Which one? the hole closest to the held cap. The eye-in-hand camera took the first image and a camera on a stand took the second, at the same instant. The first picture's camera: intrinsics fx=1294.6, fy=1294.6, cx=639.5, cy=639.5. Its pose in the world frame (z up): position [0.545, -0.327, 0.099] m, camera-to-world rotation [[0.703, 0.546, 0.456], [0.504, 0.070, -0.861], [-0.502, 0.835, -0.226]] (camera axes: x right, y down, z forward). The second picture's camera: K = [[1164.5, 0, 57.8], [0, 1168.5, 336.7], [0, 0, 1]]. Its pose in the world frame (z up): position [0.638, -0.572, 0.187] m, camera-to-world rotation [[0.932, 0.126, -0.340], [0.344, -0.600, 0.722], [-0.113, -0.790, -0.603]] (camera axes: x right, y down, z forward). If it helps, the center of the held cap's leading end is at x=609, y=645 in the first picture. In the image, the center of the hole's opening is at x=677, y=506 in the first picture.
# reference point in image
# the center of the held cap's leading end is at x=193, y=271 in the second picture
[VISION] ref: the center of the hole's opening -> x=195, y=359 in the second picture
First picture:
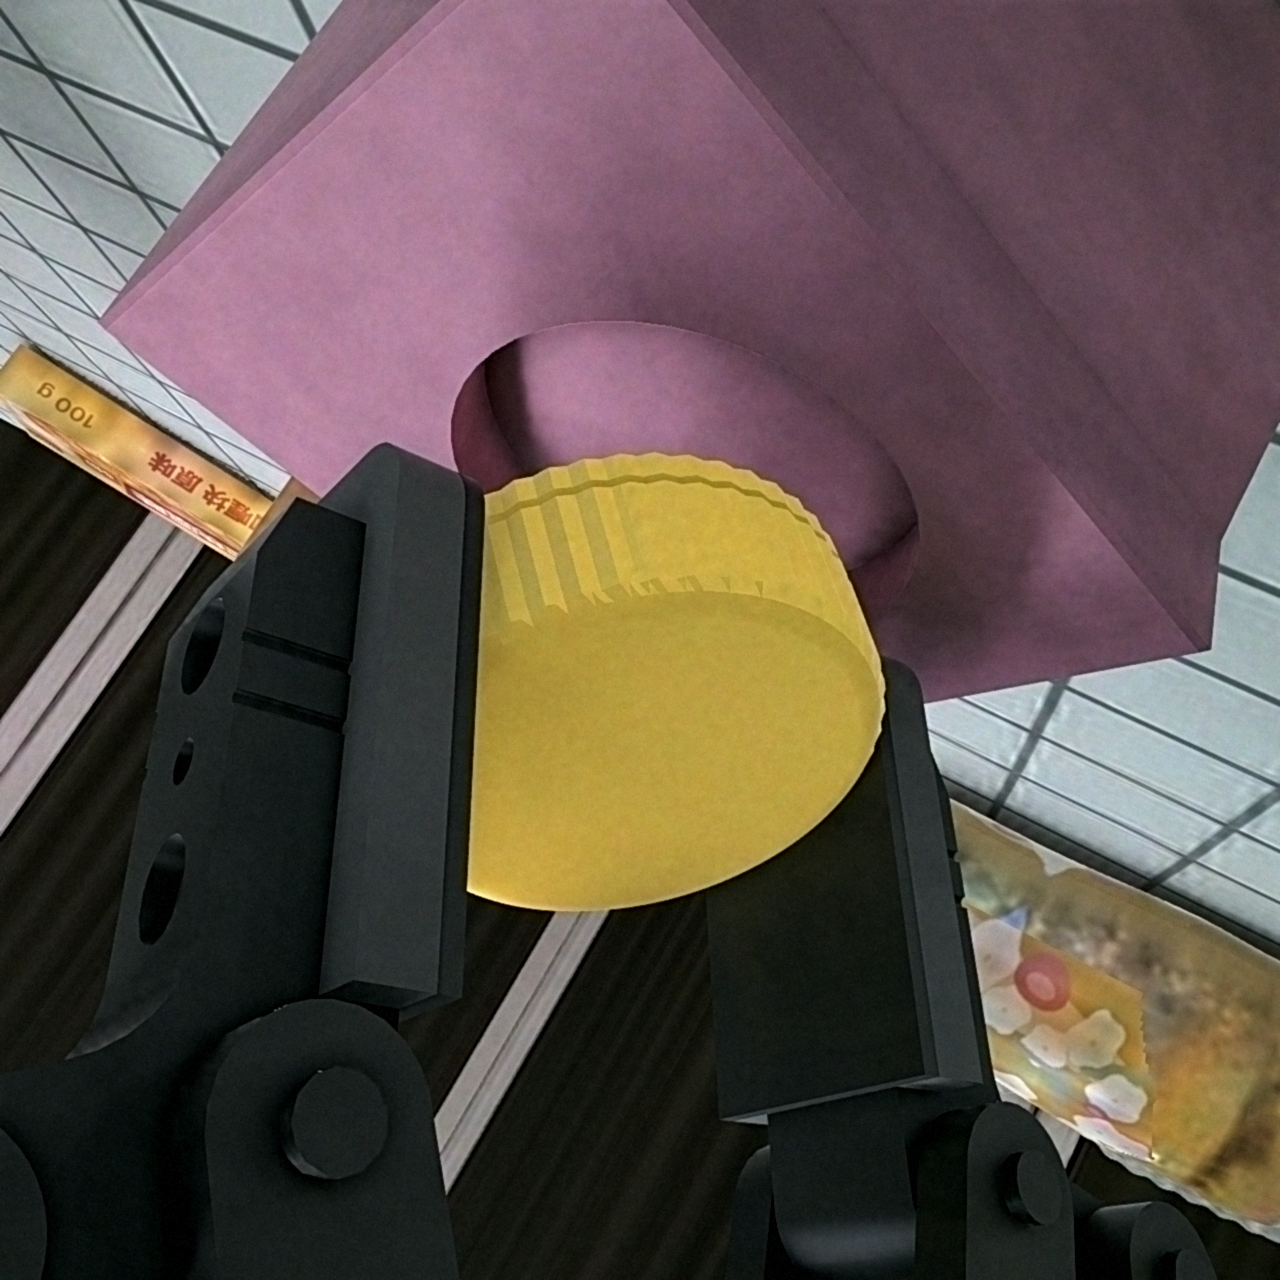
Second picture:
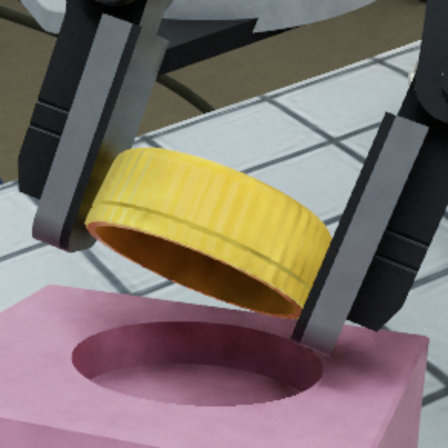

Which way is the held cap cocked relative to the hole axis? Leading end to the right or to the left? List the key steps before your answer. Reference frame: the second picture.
Leading end at x=193, y=271
10 mm back along its center line: x=216, y=216
If it were straight, that would be at x=196, y=212
The difference has a component of 20.5 px to the right
At about 6.12 px/mm, that's 20.5 / 6.12 = 3.3 mm
Its back end leans asin(3.3 / 10) = 19° that way, so its leading end points to the left
Final answer: left
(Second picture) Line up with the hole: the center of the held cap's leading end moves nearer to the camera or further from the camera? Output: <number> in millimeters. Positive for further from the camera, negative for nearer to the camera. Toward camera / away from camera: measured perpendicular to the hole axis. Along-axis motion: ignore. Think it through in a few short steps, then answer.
The second picture: leading end at x=193, y=271, hole at x=195, y=359
The first picture: leading end at x=609, y=645, hole at x=677, y=506
Let g be the gap along the axis, d the offset away from the second picture's camera, and s the offset to the right in the second picture
s ≈ -1.1 mm
In the second picture it looks 14.5 mm out along the axis: 0.94 g + 0.33 d = 14.5
In the first picture it looks 12.5 mm out along the axis: 0.8 g - 0.57 d + 0.18 s = 12.5
Solving: g = 15.6 mm, d = -0.4 mm
Final answer: 0.4
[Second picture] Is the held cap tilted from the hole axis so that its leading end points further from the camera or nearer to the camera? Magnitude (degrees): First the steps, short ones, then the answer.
If it were straight, the held cap would be seen about 75° from end-on
It's seen about 100° from end-on
Its back end leans 100 - 75 = 25° further from the camera, so its leading end points nearer to the camera
Final answer: 25° nearer
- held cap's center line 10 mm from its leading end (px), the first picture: x=634, y=738
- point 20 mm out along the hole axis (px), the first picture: x=606, y=695
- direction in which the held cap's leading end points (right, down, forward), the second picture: [-0.39, 0.92, -0.07]
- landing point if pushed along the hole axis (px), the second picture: x=189, y=360
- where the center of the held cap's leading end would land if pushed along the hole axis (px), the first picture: x=664, y=502
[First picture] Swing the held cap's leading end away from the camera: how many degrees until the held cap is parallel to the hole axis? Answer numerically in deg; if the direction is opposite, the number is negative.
-19
